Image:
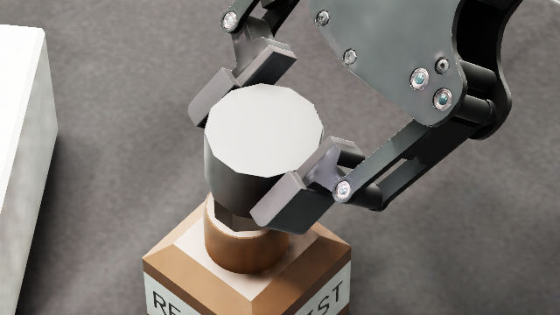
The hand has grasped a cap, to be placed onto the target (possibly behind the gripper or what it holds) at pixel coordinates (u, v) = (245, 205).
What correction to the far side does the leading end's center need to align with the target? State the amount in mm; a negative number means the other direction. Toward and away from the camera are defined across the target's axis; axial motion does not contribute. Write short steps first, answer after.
Leading end at (263, 174), target at (245, 205)
Gap along the axis ≈ 3.9 mm
Pushed straight on, it lands at (263, 181)
Its miss has a component of 23.1 px to the far side
Scale that way ≈ 2.69 px/mm
Offset = 23.1 / 2.69 = 8.6 mm
Answer: -8.6
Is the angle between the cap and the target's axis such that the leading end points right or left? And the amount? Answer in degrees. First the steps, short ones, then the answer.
Leading end at (263, 174)
20 mm back along its center line: (263, 133)
If it were straight, that would be at (262, 133)
The difference has a component of 1.3 px right
At about 3.41 px/mm, that's 1.3 / 3.41 = 0.4 mm
Its top leans asin(0.4 / 20) = 1° that way, so its leading end points left
Answer: left, 1°
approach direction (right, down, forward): [0.00, 0.60, 0.80]
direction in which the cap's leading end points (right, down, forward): [-0.02, 0.60, 0.80]
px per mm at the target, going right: 3.3
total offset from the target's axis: 10.1 mm
